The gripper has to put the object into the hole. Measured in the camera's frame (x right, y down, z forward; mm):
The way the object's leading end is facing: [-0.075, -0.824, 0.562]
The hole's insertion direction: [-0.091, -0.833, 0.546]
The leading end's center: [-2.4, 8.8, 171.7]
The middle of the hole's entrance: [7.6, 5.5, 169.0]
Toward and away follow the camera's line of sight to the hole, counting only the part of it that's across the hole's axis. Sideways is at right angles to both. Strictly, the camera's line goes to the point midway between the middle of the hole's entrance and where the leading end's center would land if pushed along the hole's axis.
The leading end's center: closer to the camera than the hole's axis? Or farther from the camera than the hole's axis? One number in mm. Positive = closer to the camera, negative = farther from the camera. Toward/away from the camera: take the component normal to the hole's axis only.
-3.4

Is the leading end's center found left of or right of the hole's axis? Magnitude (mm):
left, 10.3 mm

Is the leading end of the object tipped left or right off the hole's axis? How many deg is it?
right, 1°

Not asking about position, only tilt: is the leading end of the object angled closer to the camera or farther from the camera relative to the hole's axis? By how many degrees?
farther, 1°
